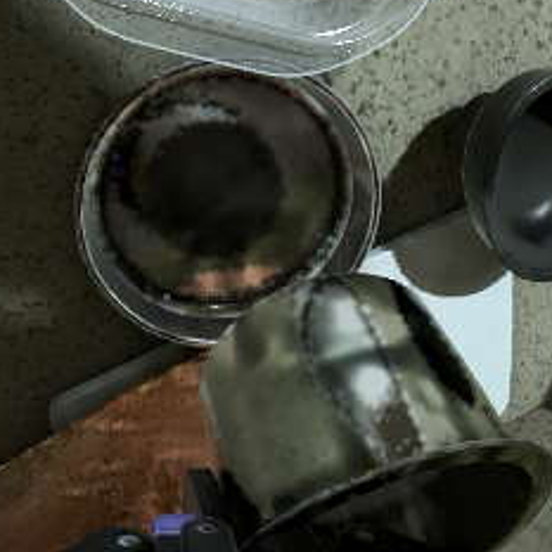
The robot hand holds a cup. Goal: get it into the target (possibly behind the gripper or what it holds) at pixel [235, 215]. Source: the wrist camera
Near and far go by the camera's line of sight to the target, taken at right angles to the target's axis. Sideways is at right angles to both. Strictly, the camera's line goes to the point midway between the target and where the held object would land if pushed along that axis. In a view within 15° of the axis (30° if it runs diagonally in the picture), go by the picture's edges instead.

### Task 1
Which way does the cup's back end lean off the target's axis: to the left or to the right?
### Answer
Left
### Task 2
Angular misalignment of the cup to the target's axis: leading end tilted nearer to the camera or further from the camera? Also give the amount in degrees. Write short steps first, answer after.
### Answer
Leading end at [319, 369]
50 mm back along its center line: [365, 486]
If it were straight, that would be at [371, 471]
The difference has a component of 11.1 px further from the camera
At about 1.94 px/mm, that's 11.1 / 1.94 = 5.7 mm
Its back end leans asin(5.7 / 50) = 7° that way, so its leading end points nearer to the camera
Answer: Nearer, 7 degrees
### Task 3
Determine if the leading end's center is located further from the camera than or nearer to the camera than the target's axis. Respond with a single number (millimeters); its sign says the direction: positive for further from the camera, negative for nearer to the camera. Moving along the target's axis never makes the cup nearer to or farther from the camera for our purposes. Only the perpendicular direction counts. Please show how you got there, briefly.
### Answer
Leading end at [319, 369], target at [235, 215]
Gap along the axis ≈ 69.4 mm
Pushed straight in, it lands at [268, 277]
Its miss has a component of 70.4 px further from the camera
Scale that way ≈ 2.02 px/mm
Offset = 70.4 / 2.02 = 34.9 mm
Answer: 34.9
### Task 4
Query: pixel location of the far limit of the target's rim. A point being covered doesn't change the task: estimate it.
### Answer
[298, 321]
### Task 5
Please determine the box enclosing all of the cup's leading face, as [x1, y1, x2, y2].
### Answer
[201, 270, 427, 444]
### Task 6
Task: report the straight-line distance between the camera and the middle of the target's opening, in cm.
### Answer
24.3 cm
